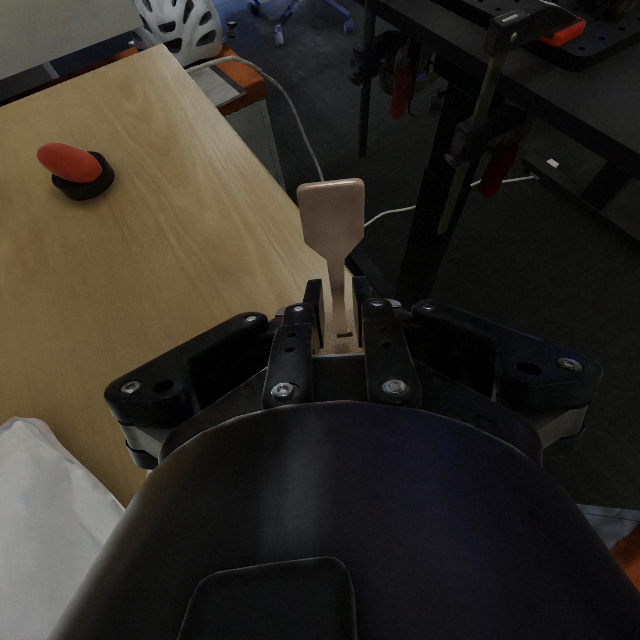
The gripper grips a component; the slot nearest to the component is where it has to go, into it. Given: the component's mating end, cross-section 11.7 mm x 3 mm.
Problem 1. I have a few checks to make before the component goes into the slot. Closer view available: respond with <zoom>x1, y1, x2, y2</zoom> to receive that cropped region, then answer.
<zoom>280, 290, 380, 390</zoom>
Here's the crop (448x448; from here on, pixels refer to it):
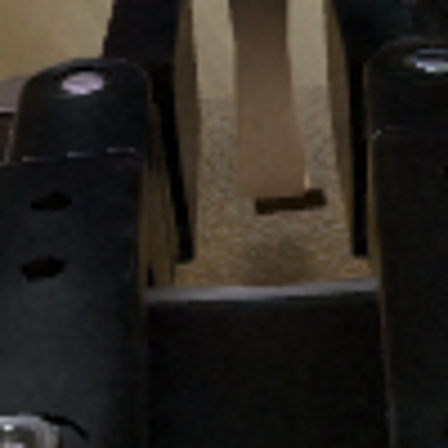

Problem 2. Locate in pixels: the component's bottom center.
(272, 190)

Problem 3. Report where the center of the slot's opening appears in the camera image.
(289, 201)

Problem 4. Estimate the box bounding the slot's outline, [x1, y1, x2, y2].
[253, 188, 326, 214]

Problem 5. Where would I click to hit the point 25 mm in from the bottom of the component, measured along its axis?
(268, 136)

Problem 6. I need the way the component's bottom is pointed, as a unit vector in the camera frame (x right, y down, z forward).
[0.08, 0.36, 0.93]

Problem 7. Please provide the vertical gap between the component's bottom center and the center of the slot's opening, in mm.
9.1

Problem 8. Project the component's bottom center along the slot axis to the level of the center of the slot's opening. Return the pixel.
(273, 212)

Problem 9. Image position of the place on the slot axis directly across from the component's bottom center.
(288, 180)

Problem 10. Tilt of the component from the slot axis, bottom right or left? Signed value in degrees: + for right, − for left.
-0.1

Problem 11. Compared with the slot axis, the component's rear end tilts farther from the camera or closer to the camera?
closer

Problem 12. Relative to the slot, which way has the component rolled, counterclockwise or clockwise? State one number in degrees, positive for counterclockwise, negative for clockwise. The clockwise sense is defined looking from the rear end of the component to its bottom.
-1.5

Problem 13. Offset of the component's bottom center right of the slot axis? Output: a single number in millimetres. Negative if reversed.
-2.8

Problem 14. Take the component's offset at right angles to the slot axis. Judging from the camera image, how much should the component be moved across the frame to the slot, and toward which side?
2.8 mm toward the right

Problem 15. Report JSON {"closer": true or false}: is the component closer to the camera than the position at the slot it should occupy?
{"closer": true}

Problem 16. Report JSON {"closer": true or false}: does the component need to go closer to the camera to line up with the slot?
{"closer": false}
